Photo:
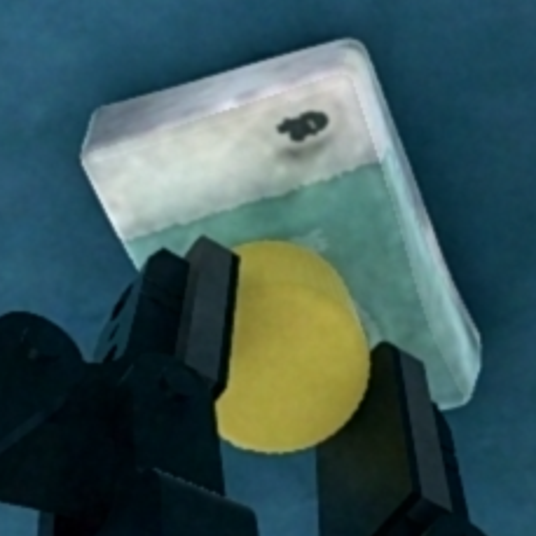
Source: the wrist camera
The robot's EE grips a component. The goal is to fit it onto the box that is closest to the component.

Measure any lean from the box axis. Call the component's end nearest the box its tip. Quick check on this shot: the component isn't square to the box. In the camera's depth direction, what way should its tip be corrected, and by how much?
Toward the camera, 15°
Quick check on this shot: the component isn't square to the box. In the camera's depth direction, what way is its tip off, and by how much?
Away from the camera, 15°
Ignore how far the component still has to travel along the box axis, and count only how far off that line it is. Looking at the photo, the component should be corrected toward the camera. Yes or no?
Yes
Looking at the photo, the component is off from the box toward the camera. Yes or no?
No
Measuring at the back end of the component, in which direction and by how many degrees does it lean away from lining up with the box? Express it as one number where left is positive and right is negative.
-9°
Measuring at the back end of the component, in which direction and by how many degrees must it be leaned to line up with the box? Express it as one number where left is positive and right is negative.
+9°
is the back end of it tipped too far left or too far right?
right
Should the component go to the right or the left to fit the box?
It should go to the right.
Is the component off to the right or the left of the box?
It's off to the left.
